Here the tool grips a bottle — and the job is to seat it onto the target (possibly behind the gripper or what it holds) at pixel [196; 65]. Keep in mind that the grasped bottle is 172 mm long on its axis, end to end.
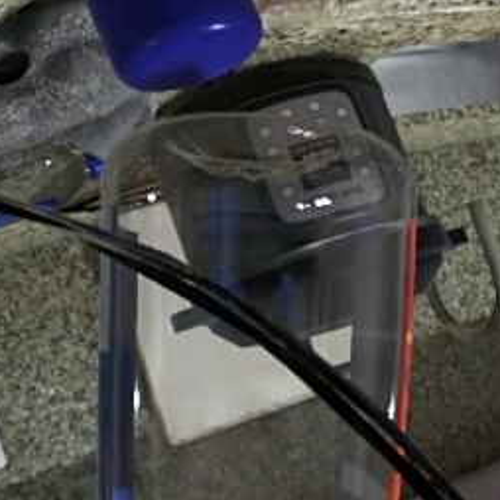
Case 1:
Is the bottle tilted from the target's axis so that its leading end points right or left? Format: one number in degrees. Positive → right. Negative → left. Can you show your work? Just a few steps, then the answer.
Leading end at [256, 140]
50 mm back along its center line: [249, 375]
If it were straight, that would be at [335, 365]
The difference has a component of 84.5 px left
At about 4.76 px/mm, that's 84.5 / 4.76 = 17.8 mm
Its back end leans asin(17.8 / 50) = 21° that way, so its leading end points right
Final answer: +21
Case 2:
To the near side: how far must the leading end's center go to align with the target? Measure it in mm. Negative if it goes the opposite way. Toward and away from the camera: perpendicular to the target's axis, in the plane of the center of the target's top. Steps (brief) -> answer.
Leading end at [256, 140], target at [196, 65]
Gap along the axis ≈ 15.2 mm
Pushed straight on, it lands at [231, 77]
Its miss has a component of 23.4 px to the far side
Scale that way ≈ 1.61 px/mm
Offset = 23.4 / 1.61 = 14.5 mm
Final answer: +14.5
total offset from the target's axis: 15.5 mm
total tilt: 21°
